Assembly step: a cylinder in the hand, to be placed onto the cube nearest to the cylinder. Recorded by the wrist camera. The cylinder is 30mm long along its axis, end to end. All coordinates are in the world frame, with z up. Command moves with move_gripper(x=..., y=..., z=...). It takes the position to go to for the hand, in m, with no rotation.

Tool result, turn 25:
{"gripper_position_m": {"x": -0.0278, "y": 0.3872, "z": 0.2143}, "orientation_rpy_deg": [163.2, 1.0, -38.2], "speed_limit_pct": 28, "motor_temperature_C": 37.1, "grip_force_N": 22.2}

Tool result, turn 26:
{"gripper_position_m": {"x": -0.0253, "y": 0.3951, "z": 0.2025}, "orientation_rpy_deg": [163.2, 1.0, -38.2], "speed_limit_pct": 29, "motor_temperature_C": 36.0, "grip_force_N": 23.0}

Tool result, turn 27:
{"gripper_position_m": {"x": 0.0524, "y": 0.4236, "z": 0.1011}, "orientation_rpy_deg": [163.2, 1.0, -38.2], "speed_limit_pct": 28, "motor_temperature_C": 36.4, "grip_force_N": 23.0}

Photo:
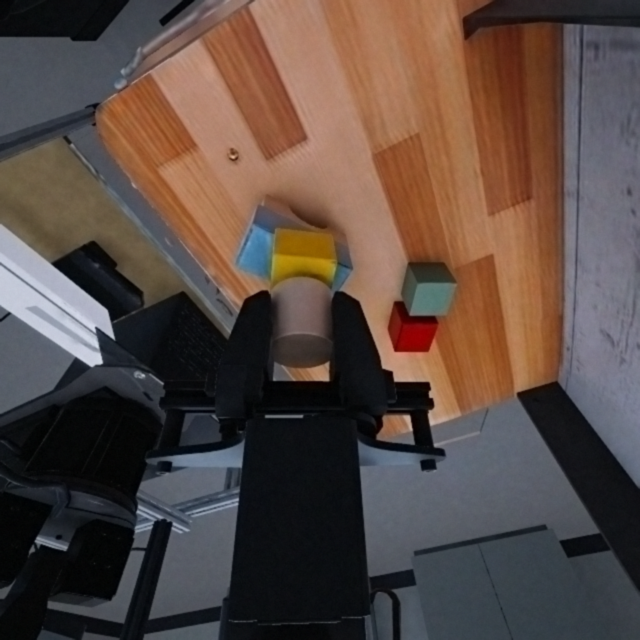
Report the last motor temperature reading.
36.4 C
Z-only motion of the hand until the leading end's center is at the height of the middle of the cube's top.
move_gripper(x=0.0524, y=0.4236, z=0.0957)
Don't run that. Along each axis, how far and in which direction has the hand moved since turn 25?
{"x": 0.0802, "y": 0.0364, "z": -0.1132}
